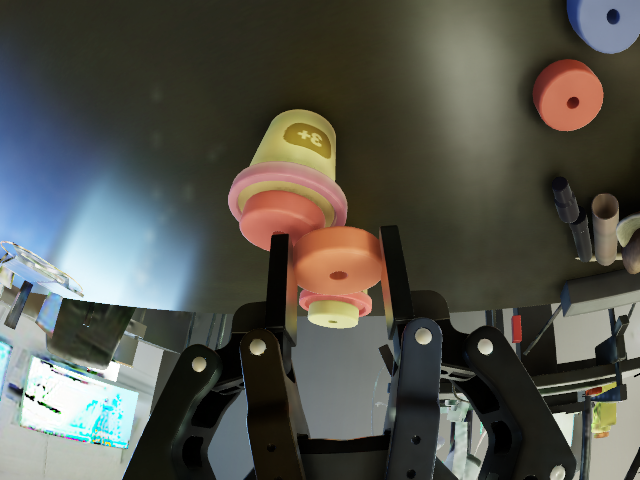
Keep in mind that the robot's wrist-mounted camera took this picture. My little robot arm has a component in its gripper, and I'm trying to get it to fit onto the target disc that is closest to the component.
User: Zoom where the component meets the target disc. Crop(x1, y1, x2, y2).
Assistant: crop(190, 60, 520, 390)
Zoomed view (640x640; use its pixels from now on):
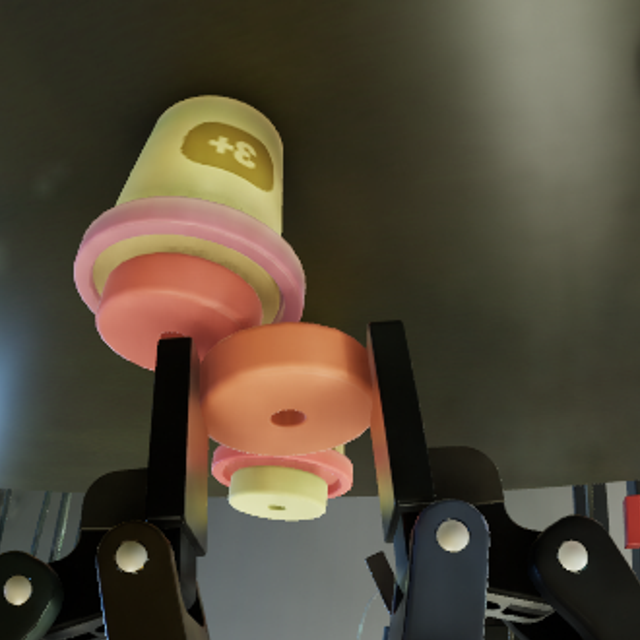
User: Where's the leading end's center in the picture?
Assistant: (285, 373)
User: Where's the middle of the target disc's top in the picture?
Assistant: (174, 341)
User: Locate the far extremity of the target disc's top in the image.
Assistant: (174, 378)
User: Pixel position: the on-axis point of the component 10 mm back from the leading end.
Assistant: (287, 415)
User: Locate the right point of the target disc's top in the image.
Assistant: (257, 355)
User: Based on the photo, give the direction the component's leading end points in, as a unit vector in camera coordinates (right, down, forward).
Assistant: [-0.01, -0.82, 0.58]
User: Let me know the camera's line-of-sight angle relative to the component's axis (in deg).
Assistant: 57
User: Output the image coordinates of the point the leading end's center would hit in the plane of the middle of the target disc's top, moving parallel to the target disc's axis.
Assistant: (288, 348)
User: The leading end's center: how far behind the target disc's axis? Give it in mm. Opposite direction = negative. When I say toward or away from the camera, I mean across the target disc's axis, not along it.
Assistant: -5.0
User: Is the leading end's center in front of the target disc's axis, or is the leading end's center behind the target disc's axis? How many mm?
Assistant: 5.0 mm in front
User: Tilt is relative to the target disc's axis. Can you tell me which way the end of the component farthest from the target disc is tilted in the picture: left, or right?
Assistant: Right
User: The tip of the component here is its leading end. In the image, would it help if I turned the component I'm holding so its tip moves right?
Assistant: Yes
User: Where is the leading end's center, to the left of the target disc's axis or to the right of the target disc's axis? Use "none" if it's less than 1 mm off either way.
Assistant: right
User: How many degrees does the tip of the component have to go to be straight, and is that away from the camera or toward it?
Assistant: 6°, toward the camera
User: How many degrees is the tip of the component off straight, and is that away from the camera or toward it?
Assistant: 6°, away from the camera
